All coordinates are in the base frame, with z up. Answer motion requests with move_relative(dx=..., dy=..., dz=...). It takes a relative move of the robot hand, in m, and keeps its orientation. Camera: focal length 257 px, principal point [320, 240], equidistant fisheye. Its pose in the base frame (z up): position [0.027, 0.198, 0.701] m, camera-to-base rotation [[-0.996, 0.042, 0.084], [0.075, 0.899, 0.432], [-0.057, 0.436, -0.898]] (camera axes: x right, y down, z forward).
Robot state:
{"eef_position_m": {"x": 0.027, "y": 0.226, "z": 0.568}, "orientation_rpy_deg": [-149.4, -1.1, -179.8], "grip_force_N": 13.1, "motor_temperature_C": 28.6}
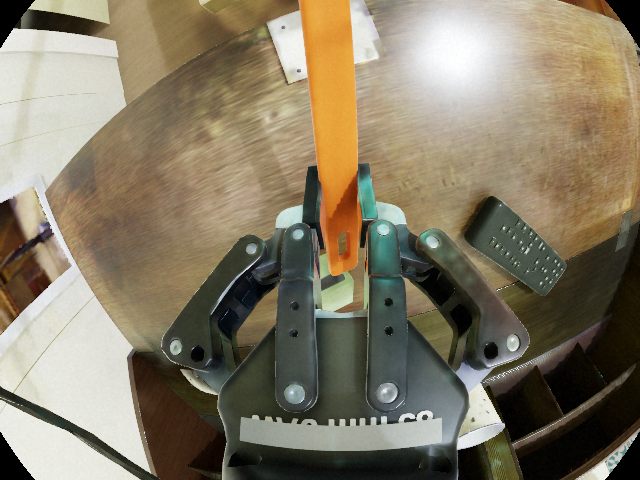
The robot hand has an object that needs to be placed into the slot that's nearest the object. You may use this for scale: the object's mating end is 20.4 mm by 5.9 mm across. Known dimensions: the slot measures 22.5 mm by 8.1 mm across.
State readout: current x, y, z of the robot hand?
{"x": 0.027, "y": 0.226, "z": 0.568}

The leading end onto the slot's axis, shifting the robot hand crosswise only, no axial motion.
move_relative(dx=0.012, dy=0.000, dz=0.000)
